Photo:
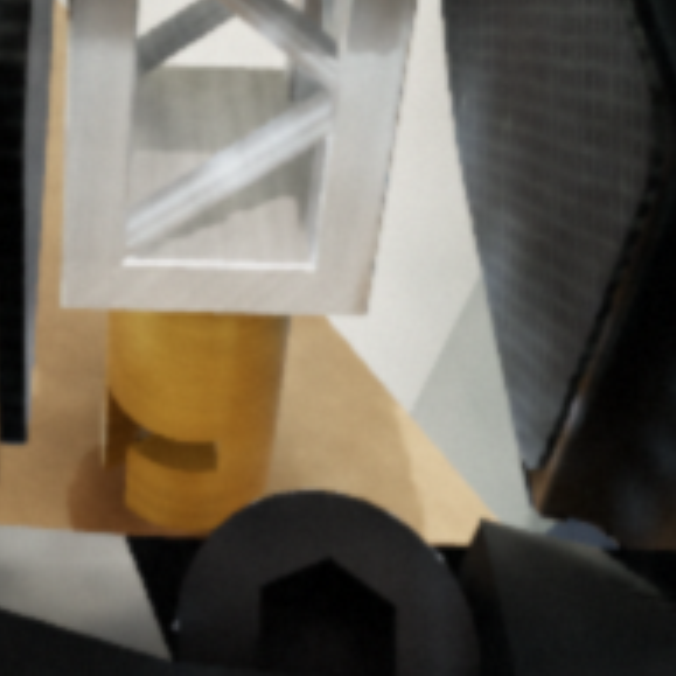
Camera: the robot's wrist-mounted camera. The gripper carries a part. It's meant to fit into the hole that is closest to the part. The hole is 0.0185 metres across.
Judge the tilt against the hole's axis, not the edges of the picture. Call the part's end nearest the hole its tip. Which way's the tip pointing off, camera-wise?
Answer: Away from the camera.

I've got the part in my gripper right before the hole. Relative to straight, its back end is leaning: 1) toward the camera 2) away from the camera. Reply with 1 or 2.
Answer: 1

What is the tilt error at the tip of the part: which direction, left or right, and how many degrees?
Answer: Right, 11°

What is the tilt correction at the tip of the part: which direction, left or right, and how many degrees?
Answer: Left, 11°

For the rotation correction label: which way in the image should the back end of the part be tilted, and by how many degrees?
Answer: Right, 11°

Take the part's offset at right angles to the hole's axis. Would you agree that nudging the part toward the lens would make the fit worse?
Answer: No

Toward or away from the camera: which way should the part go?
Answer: Toward the camera
